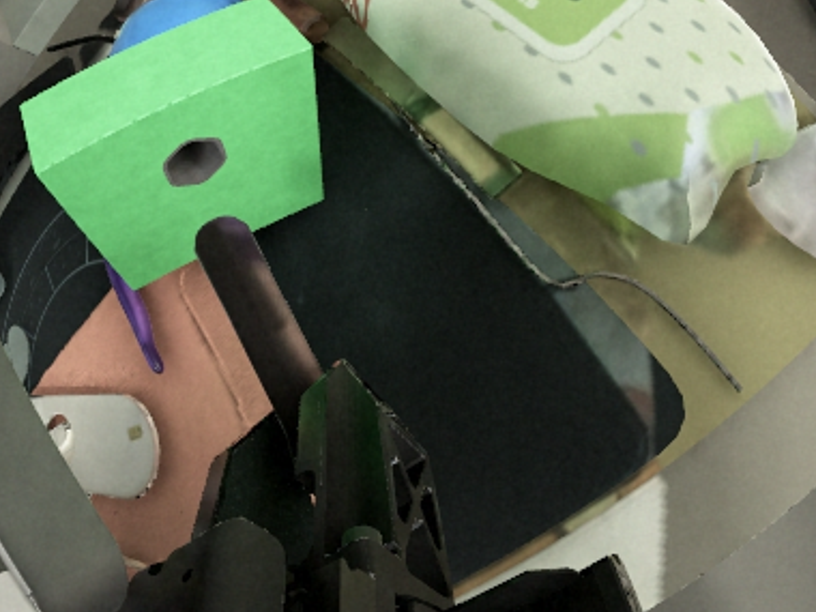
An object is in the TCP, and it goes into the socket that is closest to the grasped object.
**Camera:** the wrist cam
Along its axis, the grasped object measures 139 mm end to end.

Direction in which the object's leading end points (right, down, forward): [-0.42, -0.82, 0.40]
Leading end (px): (217, 231)
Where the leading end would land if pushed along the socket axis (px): (185, 167)
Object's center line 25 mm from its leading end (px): (247, 290)
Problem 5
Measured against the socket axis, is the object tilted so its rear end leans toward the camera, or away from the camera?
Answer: Toward
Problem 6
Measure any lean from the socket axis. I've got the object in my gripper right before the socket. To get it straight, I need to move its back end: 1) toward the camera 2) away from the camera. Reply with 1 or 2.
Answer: 2
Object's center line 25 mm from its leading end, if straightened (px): (249, 294)
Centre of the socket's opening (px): (195, 162)
